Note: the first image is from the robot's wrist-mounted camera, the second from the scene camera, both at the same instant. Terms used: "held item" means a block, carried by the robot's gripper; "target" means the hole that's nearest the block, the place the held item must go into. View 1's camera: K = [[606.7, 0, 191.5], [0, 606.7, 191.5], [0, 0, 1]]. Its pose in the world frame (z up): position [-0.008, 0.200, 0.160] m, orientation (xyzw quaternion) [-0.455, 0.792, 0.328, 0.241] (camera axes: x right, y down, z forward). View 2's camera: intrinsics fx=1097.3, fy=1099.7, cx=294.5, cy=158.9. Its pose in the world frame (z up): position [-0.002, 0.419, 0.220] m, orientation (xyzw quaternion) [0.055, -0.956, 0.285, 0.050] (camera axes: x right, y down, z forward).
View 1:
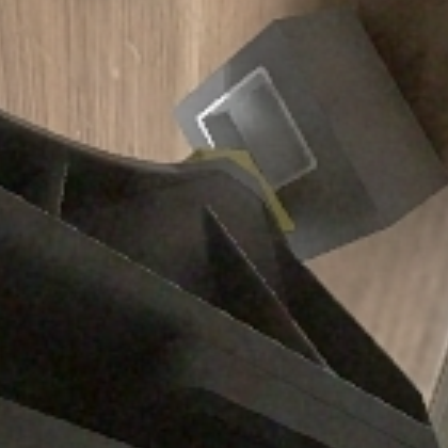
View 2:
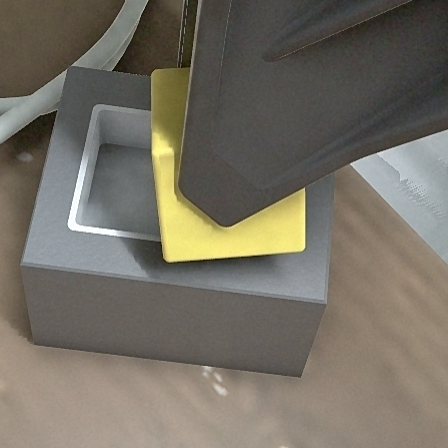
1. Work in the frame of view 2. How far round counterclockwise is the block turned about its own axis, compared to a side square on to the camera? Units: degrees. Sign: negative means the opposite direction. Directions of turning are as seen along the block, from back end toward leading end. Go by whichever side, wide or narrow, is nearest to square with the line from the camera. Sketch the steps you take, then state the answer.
Across its leading end, its midline runs from [163, 218] to [298, 208]
Square to the camera, that would run from [163, 217] to [298, 209]
So it's rolled about 1° counterclockwise
=> +1

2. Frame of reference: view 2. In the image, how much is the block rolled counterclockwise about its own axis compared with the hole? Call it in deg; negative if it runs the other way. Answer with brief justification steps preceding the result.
Across its leading end, its midline runs from [163, 218] to [298, 208]
Matched to the hole, that would run from [163, 211] to [298, 215]
So it's rolled about 9° counterclockwise
=> +9

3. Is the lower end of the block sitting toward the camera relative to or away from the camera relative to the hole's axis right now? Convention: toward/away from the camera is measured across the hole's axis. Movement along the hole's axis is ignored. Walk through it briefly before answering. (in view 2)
View 2: leading end at [231, 213], hole at [155, 174]
View 1: leading end at [236, 214], hole at [252, 140]
Let g be the gap along the axis, d the offset away from view 2's camera, and s the offset to the right in view 2
s ≈ 14.8 mm
In view 2 it looks -6.7 mm out along the axis: 0.53 g + 0.85 d - 0.06 s = -6.7
In view 1 it looks 11.2 mm out along the axis: 0.66 g - 0.74 d - 0.16 s = 11.2
Solving: g = 7.6 mm, d = -11.6 mm
=> Toward

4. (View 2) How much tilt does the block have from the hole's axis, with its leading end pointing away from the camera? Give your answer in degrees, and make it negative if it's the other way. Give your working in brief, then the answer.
If it were straight, the block would be seen about 30° from end-on
It's seen about 49° from end-on
Its back end leans 49 - 30 = 19° away from the camera, so its leading end points toward the camera
=> -19

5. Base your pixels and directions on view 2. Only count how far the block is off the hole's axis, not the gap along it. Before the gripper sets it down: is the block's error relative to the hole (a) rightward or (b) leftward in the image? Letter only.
a

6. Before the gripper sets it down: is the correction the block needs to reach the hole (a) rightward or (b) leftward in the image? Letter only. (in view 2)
b

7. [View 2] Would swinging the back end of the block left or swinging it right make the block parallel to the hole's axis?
Right

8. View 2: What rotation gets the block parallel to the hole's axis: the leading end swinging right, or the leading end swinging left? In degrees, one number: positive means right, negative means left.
-8
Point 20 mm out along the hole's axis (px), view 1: [202, 159]
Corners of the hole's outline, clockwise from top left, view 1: [200, 119], [261, 70], [313, 163], [245, 202]
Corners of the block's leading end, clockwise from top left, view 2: [162, 176], [291, 166], [306, 254], [163, 265]
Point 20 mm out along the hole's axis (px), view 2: [158, 115]
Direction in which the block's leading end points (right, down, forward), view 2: [0.01, 0.79, 0.62]
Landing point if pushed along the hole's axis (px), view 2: [227, 233]
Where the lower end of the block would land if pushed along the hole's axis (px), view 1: [254, 205]
